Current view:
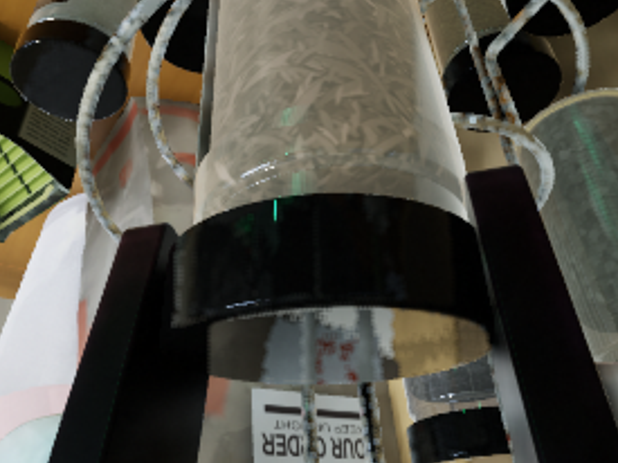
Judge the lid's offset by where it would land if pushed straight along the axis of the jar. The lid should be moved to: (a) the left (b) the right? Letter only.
b
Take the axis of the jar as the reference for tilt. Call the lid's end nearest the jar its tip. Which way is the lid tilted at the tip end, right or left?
Right
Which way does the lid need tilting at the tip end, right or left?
Left
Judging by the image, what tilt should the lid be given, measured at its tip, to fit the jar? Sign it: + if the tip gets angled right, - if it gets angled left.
-2°
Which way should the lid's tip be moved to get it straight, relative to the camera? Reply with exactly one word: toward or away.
away
